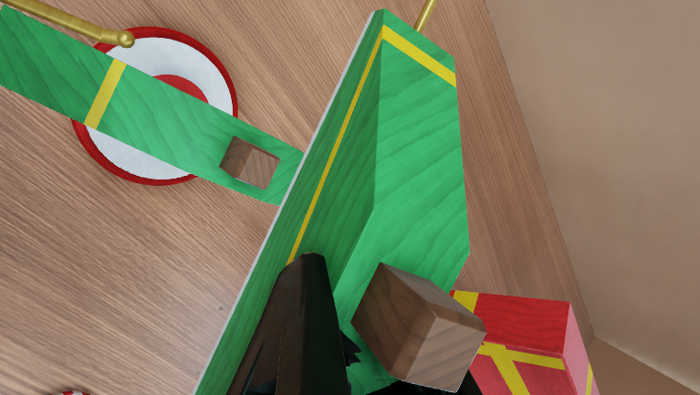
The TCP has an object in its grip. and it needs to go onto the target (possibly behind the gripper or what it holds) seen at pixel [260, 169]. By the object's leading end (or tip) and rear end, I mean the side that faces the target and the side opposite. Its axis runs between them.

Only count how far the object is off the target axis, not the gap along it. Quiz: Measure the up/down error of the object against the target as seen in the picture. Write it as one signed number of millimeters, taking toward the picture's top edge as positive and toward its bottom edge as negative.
-10 mm

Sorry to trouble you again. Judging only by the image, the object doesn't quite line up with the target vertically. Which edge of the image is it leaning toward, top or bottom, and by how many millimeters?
Bottom, 10 mm

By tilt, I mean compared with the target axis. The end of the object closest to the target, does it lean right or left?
It leans right.

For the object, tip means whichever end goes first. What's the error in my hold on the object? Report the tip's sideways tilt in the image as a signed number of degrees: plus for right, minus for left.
10°

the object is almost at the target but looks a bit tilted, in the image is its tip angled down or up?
its tip is angled down.

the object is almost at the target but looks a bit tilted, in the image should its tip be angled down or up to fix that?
its tip should be angled up.

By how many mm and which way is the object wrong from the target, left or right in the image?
2 mm right
